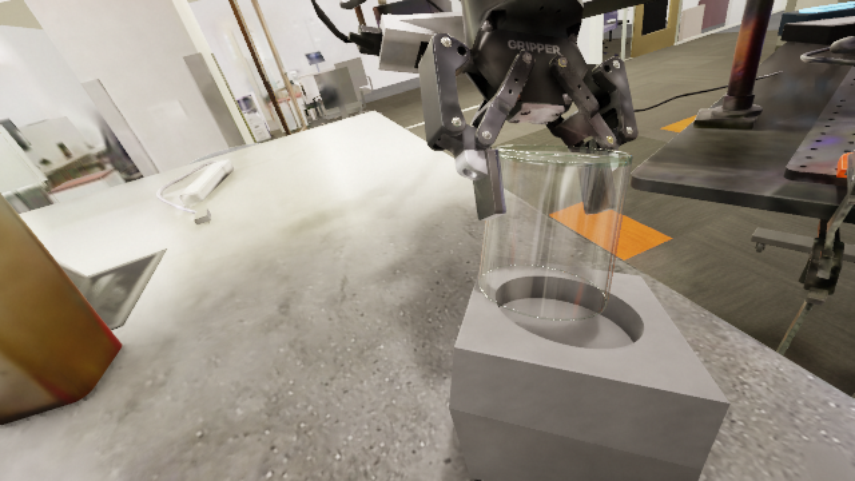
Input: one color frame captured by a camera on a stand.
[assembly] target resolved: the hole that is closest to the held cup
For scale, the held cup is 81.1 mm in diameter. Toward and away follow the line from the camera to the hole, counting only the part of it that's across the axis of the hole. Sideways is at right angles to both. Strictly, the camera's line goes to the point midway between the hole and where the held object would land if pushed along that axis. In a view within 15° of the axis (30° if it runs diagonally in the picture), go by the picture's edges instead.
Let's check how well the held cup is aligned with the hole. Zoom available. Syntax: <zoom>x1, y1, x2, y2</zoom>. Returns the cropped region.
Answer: <zoom>350, 90, 710, 450</zoom>
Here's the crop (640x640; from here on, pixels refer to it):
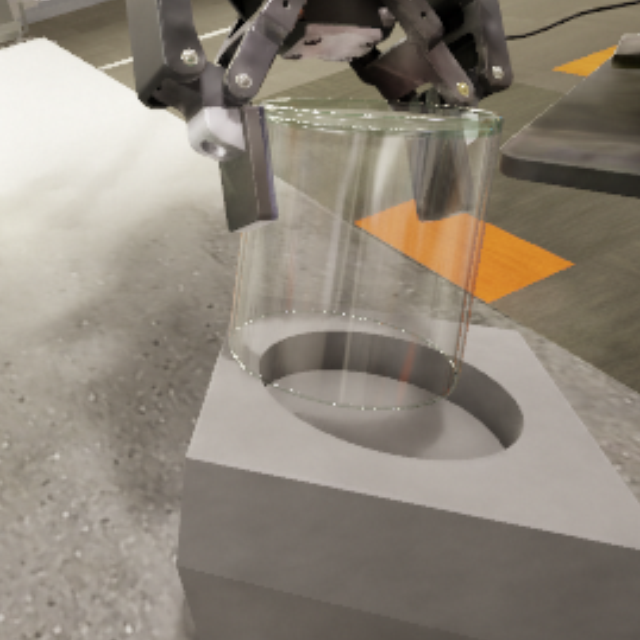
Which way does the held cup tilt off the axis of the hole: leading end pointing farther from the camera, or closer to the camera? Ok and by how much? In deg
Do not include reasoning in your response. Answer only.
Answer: 0°
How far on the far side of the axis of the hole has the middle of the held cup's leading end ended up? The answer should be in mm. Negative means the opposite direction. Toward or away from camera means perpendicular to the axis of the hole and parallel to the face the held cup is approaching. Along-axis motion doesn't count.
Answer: +14
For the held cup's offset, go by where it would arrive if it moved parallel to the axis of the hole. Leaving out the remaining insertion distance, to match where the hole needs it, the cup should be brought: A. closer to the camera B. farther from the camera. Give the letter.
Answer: A
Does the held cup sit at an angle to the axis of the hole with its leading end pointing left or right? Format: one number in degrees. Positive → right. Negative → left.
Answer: +1
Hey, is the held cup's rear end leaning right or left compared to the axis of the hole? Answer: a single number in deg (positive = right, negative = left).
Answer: -1
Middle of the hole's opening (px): (383, 383)
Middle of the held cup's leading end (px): (338, 355)
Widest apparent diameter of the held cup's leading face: 232 px
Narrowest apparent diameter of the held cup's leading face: 93 px
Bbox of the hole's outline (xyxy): [258, 330, 524, 460]
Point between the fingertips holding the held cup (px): (358, 248)
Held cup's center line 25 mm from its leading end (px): (347, 292)
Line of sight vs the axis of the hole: 63°
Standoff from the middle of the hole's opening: 1 mm
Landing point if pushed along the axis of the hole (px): (337, 356)
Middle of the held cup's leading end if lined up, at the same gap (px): (384, 382)
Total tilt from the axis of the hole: 1°
